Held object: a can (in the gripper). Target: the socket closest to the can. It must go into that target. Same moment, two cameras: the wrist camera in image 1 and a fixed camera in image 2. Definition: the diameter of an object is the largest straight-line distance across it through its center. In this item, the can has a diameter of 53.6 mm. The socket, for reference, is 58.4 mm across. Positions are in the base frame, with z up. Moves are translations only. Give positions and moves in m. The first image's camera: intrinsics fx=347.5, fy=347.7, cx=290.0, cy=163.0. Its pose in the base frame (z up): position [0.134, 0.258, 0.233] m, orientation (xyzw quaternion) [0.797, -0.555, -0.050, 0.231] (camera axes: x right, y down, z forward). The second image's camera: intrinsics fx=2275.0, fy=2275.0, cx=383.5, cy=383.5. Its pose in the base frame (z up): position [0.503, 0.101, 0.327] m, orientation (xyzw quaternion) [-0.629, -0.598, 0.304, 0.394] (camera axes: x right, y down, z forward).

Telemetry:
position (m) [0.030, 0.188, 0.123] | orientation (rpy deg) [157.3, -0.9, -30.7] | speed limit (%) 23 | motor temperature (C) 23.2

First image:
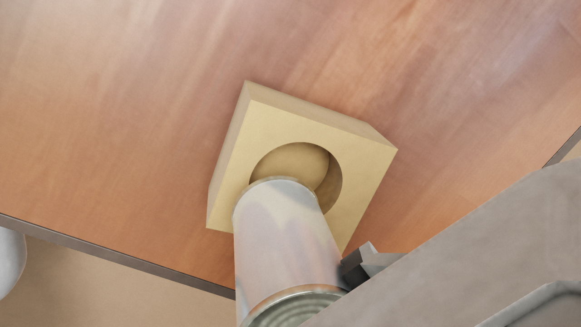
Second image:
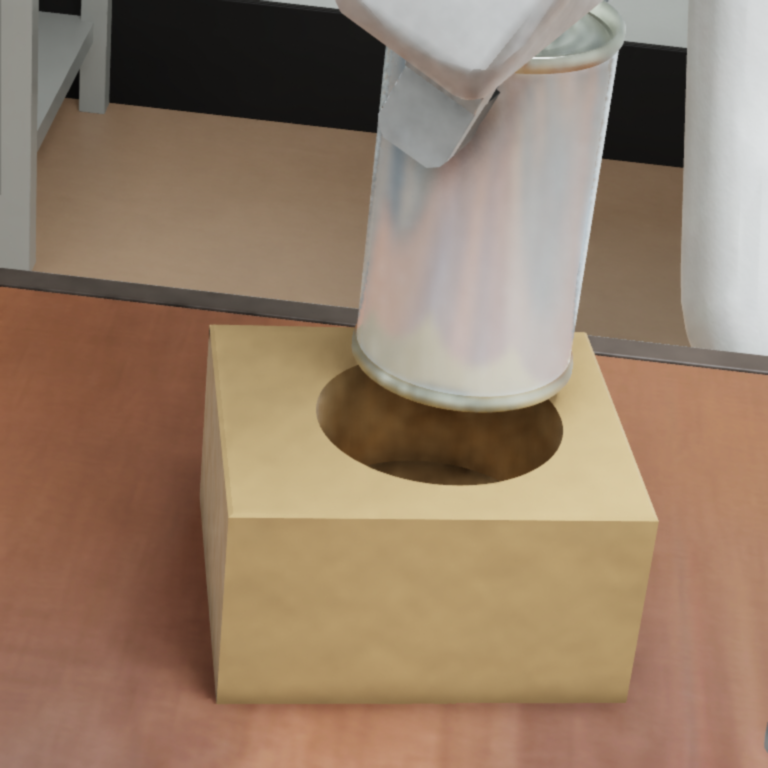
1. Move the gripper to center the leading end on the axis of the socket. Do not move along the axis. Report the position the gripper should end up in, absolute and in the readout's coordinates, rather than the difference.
[0.049, 0.181, 0.123]
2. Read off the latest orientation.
[157.3, -0.9, -30.7]
